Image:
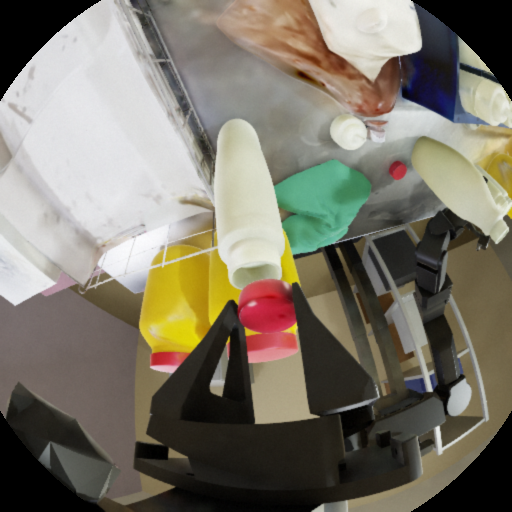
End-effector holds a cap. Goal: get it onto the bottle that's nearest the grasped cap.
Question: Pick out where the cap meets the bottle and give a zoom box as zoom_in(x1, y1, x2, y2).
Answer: zoom_in(210, 230, 330, 350)
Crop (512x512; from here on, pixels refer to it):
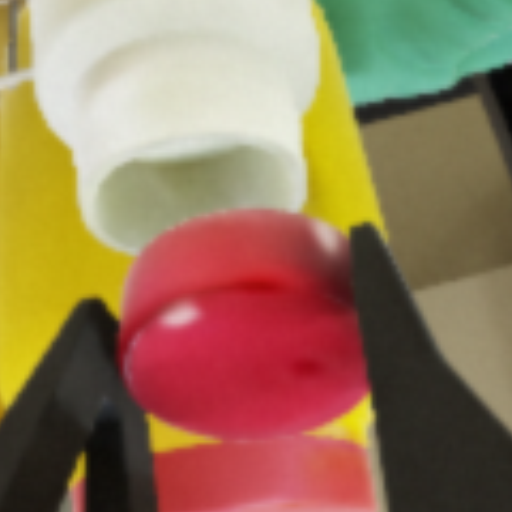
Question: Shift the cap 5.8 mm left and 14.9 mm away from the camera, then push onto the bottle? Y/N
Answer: No. That move goes the wrong way. Tilt the cap's tail end 6° right and 16° away from the camera, pivoting on its leading end. Shift the cap 5.8 mm left and 14.9 mm toward the camera. Then slide it straight on.
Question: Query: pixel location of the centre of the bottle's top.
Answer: (195, 203)
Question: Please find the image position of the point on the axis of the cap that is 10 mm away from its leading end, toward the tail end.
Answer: (251, 353)
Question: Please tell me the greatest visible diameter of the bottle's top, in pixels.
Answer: 231
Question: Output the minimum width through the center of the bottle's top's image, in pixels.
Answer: 124
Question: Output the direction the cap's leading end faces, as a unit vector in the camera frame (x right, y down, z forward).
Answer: [0.02, -0.59, 0.81]
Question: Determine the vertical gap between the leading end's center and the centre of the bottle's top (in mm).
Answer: 9.2
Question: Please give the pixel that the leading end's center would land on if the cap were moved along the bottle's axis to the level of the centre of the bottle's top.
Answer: (241, 248)
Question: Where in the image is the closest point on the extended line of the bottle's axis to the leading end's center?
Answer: (202, 260)
